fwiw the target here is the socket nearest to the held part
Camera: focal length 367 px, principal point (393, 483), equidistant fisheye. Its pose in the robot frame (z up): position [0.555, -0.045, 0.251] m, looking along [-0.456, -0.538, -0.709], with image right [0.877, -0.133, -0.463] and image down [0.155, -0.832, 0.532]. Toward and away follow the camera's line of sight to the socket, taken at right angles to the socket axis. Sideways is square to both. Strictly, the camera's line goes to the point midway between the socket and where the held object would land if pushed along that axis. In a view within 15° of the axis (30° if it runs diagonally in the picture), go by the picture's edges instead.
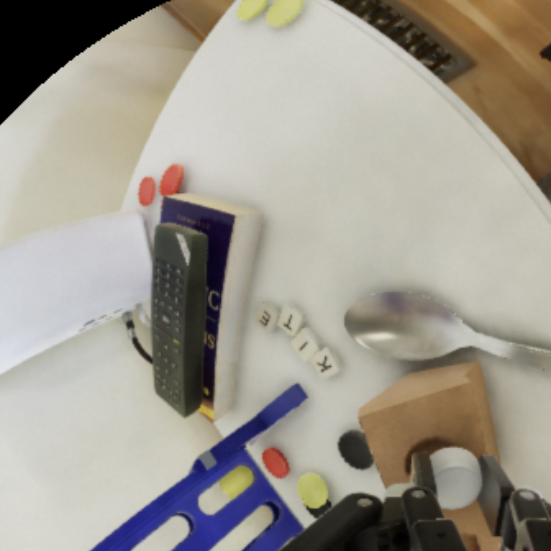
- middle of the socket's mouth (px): (434, 464)
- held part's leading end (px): (450, 472)
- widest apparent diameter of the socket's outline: 59 px
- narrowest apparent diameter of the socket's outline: 52 px
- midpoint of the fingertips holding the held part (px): (451, 473)
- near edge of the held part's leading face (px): (441, 449)
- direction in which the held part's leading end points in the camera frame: [-0.01, -0.60, 0.80]
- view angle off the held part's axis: 36.3°
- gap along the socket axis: 11.6 mm
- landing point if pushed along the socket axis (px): (446, 461)
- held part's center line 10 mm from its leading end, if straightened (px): (455, 482)
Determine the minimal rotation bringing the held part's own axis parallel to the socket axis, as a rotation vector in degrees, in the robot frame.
[-6, 4, 4]
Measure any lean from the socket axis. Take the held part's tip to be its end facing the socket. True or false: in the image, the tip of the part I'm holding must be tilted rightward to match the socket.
False
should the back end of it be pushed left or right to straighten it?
right
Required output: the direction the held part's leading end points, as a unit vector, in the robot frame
[-0.47, 0.07, -0.88]
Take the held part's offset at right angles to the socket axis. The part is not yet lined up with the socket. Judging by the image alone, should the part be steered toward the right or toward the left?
Toward the left
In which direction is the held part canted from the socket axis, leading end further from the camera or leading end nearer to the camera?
nearer
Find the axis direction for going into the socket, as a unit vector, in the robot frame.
[-0.53, -0.05, -0.85]
